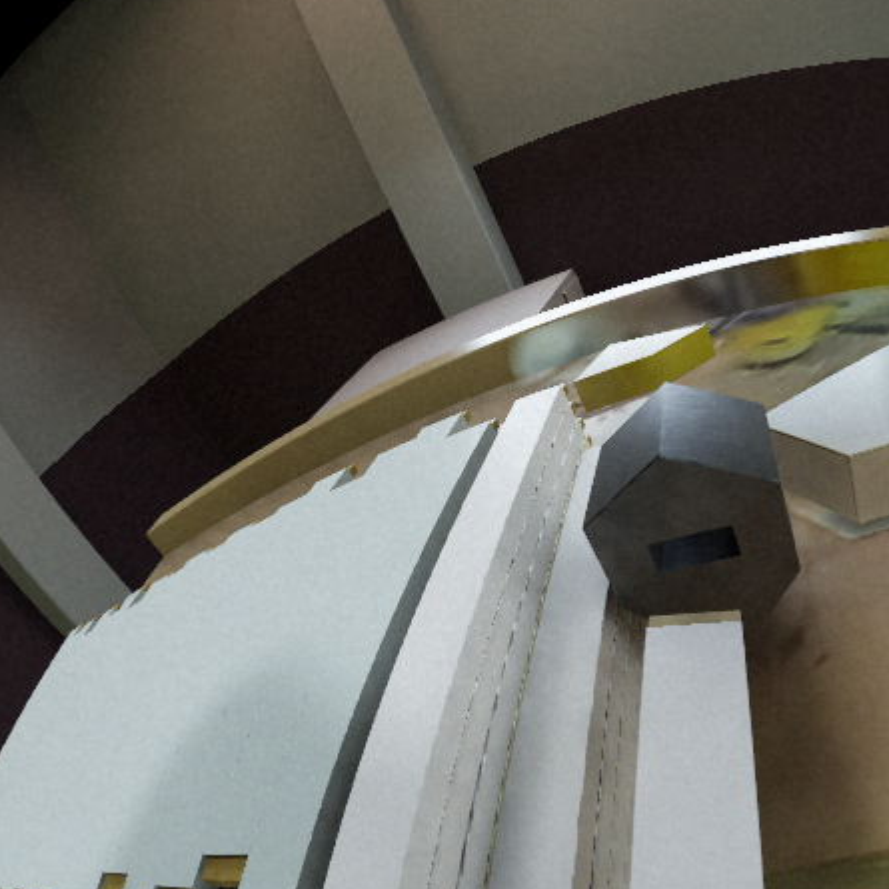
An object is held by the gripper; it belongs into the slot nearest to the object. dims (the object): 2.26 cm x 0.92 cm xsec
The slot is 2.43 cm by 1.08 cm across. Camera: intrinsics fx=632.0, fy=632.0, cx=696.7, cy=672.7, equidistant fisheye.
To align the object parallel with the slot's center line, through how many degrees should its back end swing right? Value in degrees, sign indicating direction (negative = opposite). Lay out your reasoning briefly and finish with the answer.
Leading end at (695, 619)
50 mm back along its center line: (697, 790)
If it were straight, that would be at (695, 798)
The difference has a component of 1.3 px right
At about 5.11 px/mm, that's 1.3 / 5.11 = 0.3 mm
Its back end leans asin(0.3 / 50) = 0° that way
Final answer: 0

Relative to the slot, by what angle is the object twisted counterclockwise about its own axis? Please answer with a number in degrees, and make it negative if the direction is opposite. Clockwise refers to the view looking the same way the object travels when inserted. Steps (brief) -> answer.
Across its leading end, its midline runs from (649, 623) to (740, 616)
Matched to the slot, that would run from (651, 629) to (739, 609)
So it's rolled about 11° clockwise
Final answer: -11

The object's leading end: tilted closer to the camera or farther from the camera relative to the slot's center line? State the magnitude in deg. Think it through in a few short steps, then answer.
If it were straight, the object would be seen about 44° from end-on
It's seen about 41° from end-on
Its back end leans 44 - 41 = 3° closer to the camera, so its leading end points farther from the camera
Final answer: 3° farther

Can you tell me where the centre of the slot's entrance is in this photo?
(694, 549)

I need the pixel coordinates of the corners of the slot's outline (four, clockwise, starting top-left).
(646, 545), (732, 525), (741, 555), (659, 573)

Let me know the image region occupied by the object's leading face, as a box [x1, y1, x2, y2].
[648, 609, 741, 630]

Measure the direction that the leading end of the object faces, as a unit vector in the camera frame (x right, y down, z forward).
[-0.01, -0.72, 0.70]

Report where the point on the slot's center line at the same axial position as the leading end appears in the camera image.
(694, 619)

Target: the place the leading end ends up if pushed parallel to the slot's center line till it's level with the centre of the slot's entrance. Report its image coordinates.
(694, 550)
